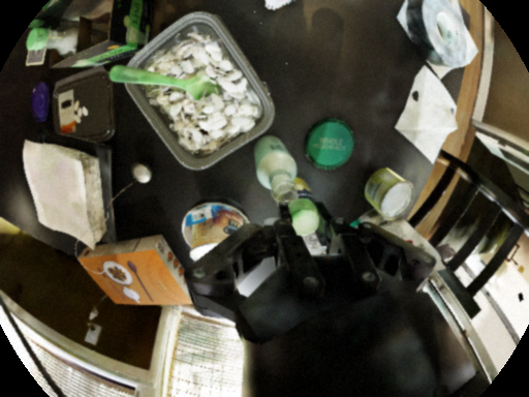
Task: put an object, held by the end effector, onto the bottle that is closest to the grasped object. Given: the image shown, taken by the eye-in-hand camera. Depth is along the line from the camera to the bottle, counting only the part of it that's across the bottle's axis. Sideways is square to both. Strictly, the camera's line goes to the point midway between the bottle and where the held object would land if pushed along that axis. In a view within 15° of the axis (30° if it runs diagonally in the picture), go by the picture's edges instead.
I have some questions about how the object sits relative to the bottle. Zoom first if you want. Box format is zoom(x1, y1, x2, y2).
zoom(250, 140, 360, 250)
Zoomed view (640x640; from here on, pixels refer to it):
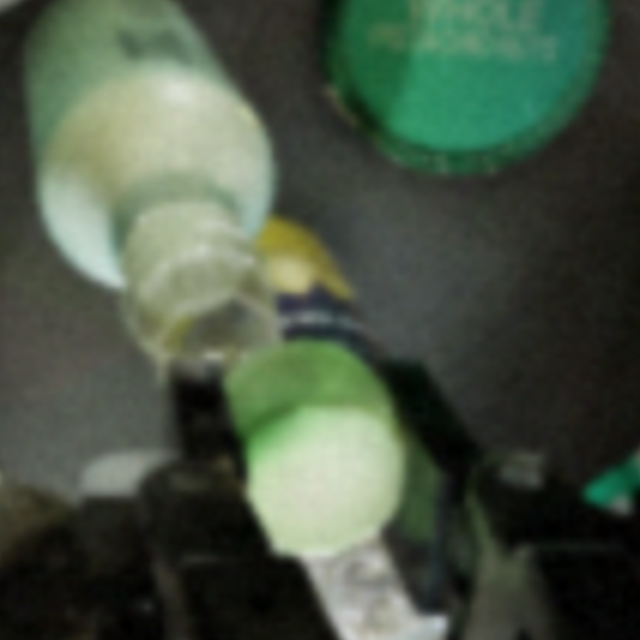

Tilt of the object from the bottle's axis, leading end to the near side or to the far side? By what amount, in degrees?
far side, 7.1 degrees

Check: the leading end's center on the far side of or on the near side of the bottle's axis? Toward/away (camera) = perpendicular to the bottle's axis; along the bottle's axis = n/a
far side

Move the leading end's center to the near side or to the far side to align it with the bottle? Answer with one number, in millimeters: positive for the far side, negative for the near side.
-6
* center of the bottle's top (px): [218, 350]
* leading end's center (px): [296, 418]
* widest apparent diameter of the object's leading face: 174 px
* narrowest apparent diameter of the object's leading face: 150 px
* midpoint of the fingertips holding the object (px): [289, 420]
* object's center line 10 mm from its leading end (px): [309, 452]
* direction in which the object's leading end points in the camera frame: [-0.01, -0.41, 0.91]
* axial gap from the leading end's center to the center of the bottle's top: 15 mm
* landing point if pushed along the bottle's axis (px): [273, 364]
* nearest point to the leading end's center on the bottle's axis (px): [238, 404]
